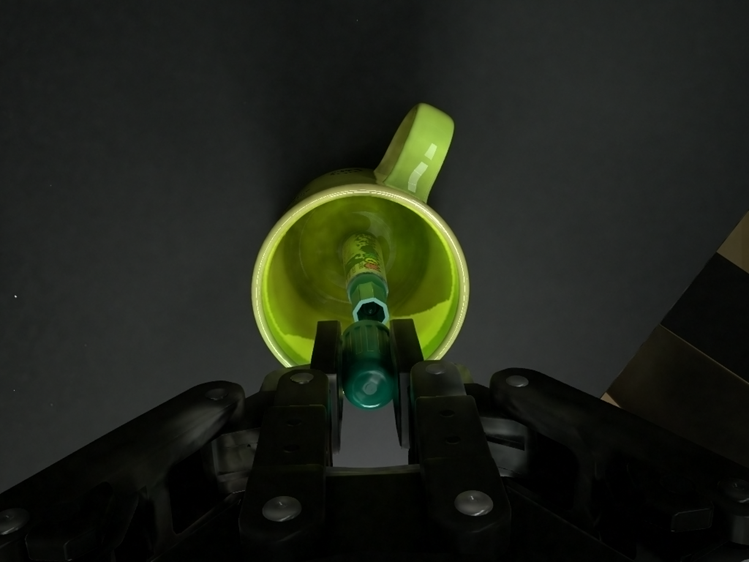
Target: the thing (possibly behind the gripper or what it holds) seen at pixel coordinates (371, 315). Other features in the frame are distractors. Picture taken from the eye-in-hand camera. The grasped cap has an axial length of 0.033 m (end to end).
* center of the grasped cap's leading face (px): (367, 345)
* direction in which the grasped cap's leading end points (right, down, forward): [-0.04, -0.24, 0.97]
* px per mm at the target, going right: 2.9
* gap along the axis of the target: 25.3 mm
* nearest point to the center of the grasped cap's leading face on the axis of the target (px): (374, 339)
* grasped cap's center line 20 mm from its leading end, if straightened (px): (369, 369)
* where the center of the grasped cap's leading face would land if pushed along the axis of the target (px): (364, 320)

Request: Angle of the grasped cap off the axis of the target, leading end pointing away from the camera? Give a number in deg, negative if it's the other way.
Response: 1

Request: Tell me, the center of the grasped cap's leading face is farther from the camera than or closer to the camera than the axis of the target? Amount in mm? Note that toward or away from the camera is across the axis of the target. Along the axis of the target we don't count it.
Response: 1.5 mm farther

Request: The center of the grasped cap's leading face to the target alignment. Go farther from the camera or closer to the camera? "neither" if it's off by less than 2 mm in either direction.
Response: neither

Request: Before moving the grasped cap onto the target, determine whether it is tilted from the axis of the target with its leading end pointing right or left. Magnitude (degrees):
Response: 0 degrees

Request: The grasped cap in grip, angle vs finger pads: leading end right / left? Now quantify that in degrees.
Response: 1 degree left
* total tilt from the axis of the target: 1 degree
